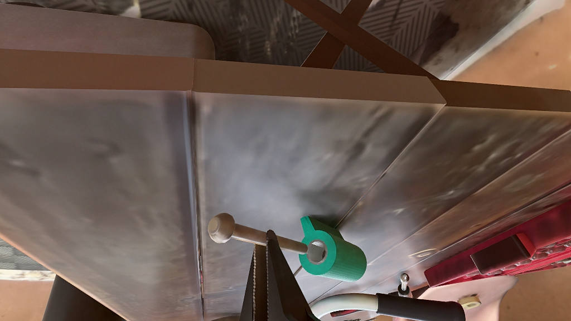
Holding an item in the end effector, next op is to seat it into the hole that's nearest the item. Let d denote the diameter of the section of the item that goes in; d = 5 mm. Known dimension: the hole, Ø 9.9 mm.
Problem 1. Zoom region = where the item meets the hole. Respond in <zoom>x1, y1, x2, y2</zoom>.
<zoom>250, 210, 350, 310</zoom>
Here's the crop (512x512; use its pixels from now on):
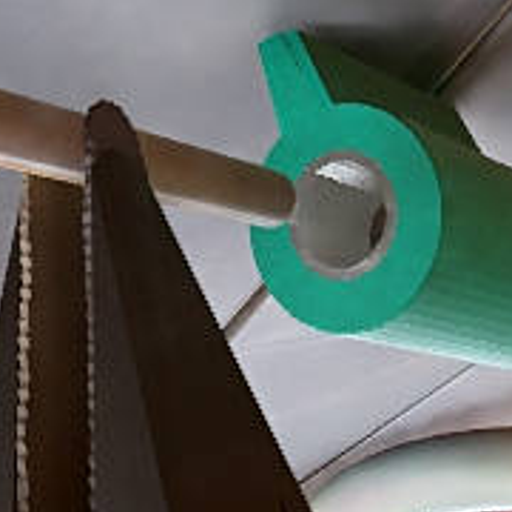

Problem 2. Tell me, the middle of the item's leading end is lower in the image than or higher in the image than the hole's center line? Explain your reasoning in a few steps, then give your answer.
Leading end at [274, 199], hole at [341, 213]
Gap along the axis ≈ 12.0 mm
Pushed straight in, it lands at [339, 220]
Its miss has a component of 6.5 px down in the image
Scale that way ≈ 10.89 px/mm
Offset = 6.5 / 10.89 = 0.6 mm
Answer: lower

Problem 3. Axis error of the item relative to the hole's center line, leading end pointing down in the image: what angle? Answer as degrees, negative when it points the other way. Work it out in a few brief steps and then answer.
Leading end at [274, 199]
30 mm back along its center line: [65, 144]
If it were straight, that would be at [64, 132]
The difference has a component of 11.1 px down in the image
At about 14.13 px/mm, that's 11.1 / 14.13 = 0.8 mm
Its back end leans asin(0.8 / 30) = 2° that way, so its leading end points up in the image
Answer: -2
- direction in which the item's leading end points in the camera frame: [0.56, 0.37, 0.74]
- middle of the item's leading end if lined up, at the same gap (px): [276, 192]
